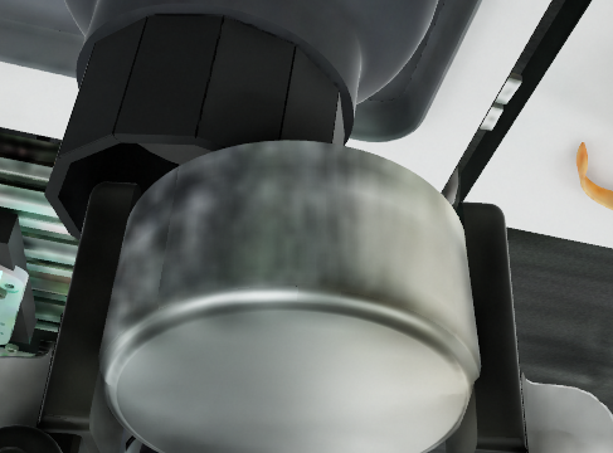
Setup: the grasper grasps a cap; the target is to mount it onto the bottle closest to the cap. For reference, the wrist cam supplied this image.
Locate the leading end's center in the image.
(295, 260)
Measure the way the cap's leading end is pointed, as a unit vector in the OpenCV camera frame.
[0.00, -0.76, 0.64]
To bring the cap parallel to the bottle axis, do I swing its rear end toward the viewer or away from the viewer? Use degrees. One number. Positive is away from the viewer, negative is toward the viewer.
+9
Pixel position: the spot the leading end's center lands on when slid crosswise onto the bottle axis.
(181, 255)
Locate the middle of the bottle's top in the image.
(188, 221)
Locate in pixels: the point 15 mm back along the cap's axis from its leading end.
(292, 347)
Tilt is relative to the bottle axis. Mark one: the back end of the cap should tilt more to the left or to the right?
left
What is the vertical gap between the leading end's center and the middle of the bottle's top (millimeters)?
6
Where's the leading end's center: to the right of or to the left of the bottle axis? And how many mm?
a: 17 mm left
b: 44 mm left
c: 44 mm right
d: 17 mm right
d
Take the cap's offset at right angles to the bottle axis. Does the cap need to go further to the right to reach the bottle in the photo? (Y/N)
N
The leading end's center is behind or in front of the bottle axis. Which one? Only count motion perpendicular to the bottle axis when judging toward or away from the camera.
in front
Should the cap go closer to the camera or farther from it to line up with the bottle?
Farther
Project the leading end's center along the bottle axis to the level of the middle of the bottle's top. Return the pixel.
(300, 226)
